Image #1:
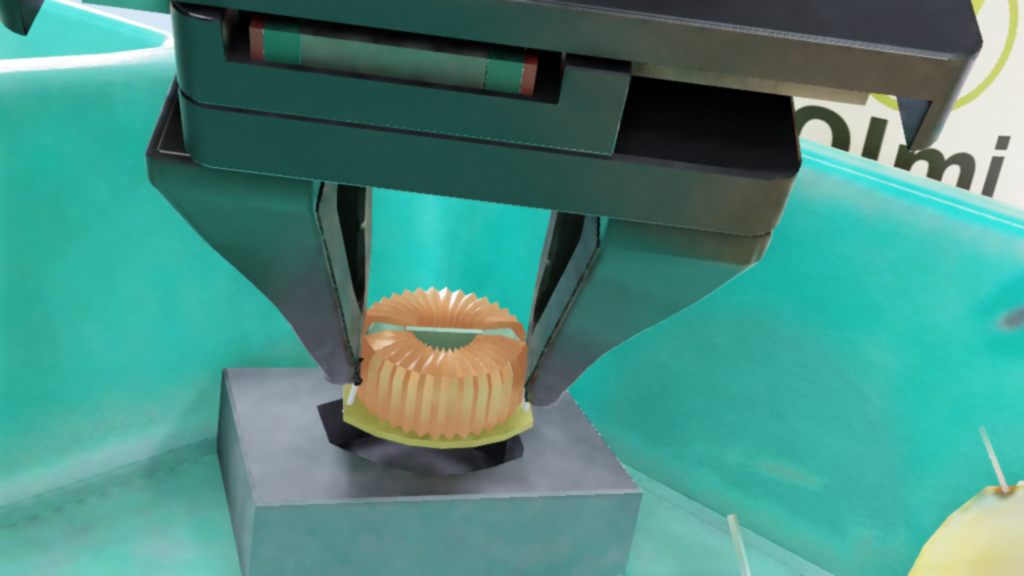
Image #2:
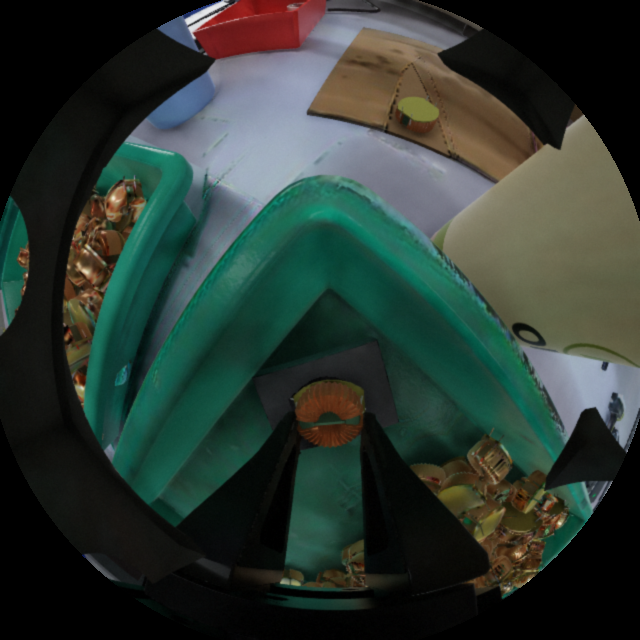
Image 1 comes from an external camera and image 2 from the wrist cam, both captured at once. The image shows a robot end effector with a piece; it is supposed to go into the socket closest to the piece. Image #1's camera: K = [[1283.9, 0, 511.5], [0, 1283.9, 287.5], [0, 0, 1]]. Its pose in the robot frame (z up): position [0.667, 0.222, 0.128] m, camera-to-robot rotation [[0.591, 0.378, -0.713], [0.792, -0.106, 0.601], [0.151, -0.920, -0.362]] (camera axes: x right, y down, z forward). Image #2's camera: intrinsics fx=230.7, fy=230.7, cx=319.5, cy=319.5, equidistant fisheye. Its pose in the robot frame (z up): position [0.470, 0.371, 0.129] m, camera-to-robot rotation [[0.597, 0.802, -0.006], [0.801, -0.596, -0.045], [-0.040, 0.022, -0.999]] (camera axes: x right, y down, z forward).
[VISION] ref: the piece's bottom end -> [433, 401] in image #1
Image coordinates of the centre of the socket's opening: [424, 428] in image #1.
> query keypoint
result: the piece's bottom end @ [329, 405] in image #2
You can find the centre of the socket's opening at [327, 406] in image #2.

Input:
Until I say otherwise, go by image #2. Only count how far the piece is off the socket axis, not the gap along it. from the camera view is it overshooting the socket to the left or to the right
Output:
to the right
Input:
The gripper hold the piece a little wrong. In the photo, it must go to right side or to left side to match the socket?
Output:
Left side
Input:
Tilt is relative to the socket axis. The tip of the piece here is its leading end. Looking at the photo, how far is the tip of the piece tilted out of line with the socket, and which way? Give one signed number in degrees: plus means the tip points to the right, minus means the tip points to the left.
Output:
1.5°
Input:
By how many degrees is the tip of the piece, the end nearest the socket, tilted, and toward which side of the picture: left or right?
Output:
1.5° to the right
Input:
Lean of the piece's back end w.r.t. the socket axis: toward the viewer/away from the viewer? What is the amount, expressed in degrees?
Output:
away, 9.0°
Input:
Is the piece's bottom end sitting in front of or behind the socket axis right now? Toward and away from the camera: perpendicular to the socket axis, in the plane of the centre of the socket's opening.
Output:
in front
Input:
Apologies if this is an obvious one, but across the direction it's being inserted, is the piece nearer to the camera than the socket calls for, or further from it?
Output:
nearer
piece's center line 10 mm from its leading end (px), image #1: [439, 354]
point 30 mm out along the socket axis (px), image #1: [447, 271]
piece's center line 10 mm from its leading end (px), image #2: [328, 417]
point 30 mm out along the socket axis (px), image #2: [326, 435]
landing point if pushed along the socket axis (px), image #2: [329, 402]
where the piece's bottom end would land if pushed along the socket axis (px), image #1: [430, 423]
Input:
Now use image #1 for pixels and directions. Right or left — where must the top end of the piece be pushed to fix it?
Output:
It must be pushed to the right.
